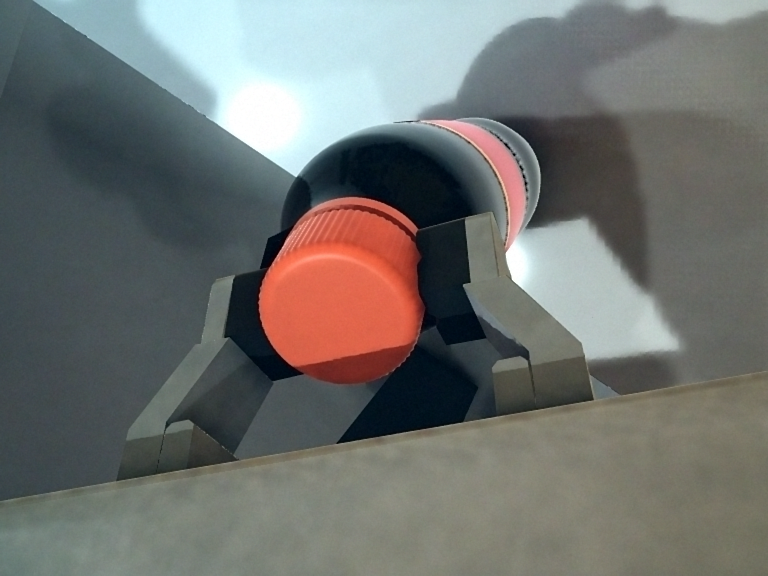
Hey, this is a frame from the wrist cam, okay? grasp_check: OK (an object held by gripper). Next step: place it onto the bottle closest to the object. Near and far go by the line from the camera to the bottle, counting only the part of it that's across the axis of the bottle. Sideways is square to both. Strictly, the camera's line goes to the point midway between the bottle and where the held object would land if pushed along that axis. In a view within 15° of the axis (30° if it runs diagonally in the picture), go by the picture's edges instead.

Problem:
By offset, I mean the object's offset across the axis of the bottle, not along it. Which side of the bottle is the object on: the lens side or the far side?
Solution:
the lens side

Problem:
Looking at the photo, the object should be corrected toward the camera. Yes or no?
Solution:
No

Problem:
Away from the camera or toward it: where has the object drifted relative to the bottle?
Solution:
Toward it

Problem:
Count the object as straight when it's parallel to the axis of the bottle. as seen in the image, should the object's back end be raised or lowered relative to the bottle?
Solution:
it should be raised.

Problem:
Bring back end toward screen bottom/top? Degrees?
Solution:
Toward screen top, 15°
